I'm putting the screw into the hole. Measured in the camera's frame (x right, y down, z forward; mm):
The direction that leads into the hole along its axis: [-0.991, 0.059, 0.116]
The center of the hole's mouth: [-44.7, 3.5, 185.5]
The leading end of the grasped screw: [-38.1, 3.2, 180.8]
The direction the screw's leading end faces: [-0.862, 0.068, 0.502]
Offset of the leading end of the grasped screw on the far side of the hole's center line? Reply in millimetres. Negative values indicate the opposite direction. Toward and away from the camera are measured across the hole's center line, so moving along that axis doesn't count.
-4.0
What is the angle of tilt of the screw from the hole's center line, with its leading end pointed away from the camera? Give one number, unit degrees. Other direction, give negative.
+23.5
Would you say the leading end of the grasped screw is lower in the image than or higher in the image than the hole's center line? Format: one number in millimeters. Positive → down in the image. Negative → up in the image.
+0.1
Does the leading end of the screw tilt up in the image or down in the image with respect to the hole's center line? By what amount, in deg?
0.8 degrees down
